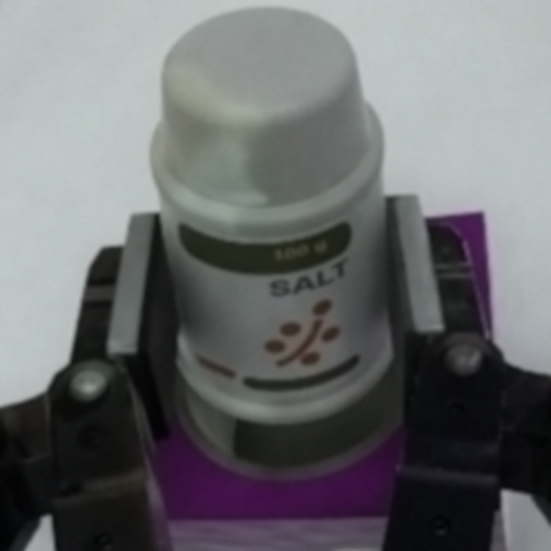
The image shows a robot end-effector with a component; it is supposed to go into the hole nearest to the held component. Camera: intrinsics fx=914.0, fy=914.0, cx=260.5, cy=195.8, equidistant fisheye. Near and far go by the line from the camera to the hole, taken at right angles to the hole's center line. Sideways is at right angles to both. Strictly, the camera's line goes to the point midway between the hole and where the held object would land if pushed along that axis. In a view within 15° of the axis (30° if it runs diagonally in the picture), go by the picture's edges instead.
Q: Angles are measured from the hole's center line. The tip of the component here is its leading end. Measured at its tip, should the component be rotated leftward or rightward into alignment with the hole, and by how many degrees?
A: Rightward, 12°

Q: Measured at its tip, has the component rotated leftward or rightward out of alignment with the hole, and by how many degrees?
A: Leftward, 12°

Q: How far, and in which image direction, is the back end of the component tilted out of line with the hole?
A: 12° to the right

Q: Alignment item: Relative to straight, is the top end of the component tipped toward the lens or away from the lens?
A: The top end is tipped 2° away from the lens.

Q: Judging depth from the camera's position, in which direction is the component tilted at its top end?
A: Away from the camera's position

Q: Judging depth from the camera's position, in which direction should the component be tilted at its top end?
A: Toward the camera's position
